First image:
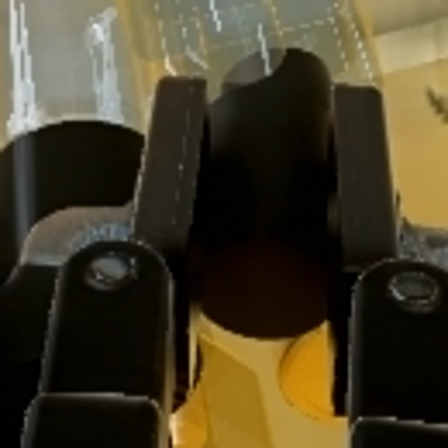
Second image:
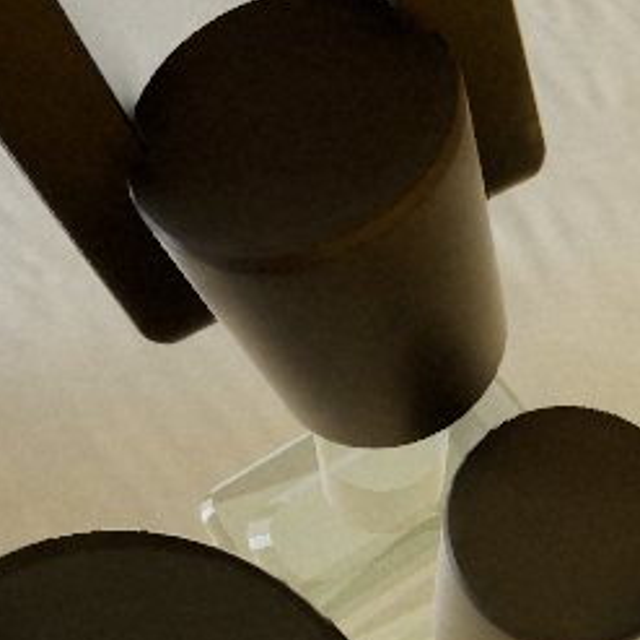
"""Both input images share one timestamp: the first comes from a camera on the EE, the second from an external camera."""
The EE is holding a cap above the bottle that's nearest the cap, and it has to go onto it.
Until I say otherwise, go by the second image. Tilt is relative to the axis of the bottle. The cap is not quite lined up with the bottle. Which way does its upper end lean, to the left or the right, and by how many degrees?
To the left, 10°

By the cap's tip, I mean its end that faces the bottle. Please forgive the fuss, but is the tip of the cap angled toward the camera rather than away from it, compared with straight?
No
